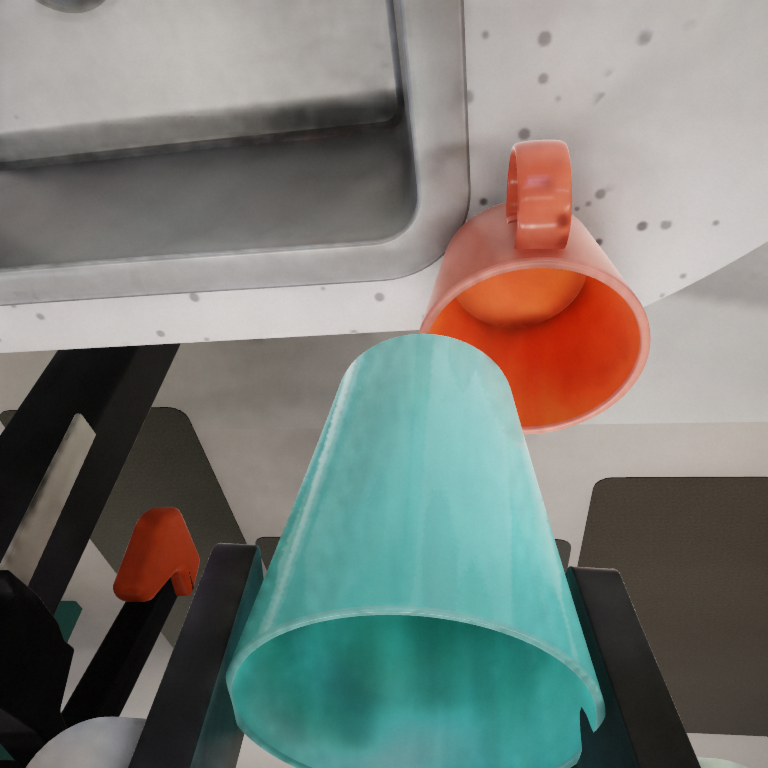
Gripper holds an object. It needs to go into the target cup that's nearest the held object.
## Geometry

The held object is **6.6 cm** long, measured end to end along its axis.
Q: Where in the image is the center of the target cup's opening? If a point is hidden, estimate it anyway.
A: (529, 358)
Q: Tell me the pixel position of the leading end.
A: (424, 404)
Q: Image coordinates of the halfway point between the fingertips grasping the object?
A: (409, 589)
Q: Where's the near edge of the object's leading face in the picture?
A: (415, 330)
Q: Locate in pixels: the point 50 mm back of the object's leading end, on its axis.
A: (415, 613)
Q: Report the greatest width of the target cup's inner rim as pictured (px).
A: 219 px
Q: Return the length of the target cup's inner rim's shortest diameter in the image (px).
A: 159 px
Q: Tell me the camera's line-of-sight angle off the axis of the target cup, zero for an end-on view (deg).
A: 42°
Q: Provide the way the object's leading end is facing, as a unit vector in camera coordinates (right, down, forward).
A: [0.08, -0.60, 0.80]
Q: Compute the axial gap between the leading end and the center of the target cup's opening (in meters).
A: 0.029 m
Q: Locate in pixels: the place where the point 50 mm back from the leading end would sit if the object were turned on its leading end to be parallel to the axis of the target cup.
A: (414, 633)
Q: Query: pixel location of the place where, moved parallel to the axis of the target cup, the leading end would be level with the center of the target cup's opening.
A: (427, 321)
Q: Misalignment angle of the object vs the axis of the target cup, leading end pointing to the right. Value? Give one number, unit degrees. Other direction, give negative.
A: -1
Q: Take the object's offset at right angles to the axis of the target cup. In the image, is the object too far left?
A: Yes
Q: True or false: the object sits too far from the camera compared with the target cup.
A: False
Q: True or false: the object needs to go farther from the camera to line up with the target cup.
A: True
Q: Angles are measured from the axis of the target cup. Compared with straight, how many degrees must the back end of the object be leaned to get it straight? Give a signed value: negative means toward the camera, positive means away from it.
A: +7°
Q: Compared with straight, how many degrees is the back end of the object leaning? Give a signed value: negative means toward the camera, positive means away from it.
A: -7°
